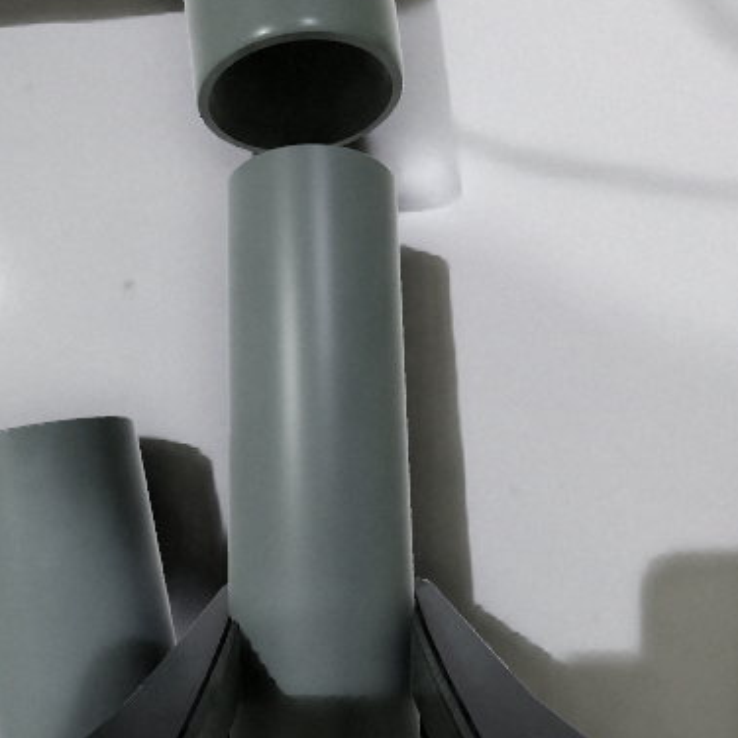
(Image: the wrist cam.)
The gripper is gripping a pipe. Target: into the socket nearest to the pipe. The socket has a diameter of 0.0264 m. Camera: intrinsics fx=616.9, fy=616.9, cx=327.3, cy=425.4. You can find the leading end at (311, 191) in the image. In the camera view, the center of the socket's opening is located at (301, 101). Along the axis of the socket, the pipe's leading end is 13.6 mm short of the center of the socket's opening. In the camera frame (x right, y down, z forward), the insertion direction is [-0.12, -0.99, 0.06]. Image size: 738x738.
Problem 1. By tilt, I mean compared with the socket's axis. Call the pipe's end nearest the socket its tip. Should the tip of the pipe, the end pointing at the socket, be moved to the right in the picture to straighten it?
No
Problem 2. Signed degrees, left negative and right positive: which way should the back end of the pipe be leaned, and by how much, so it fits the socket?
+5°
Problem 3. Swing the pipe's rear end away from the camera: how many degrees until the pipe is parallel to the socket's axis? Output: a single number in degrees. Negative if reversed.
4
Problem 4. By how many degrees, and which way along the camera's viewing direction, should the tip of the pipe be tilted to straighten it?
4° toward the camera
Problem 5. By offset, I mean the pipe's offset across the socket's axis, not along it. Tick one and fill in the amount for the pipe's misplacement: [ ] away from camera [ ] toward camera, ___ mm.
Away from camera, 1.6 mm
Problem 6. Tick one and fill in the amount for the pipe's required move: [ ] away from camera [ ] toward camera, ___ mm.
Toward camera, 1.6 mm
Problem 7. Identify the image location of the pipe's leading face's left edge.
(227, 195)
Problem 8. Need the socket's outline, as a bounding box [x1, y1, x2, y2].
[211, 40, 390, 148]
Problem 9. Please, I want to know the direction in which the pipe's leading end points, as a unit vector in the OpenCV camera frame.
[-0.03, -0.99, 0.13]
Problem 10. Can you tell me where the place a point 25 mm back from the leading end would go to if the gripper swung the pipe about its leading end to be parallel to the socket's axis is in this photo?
(330, 349)
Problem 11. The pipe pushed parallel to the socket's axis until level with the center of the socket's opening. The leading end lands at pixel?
(301, 107)
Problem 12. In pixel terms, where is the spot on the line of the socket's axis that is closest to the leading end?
(311, 187)
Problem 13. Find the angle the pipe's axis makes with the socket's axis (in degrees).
7
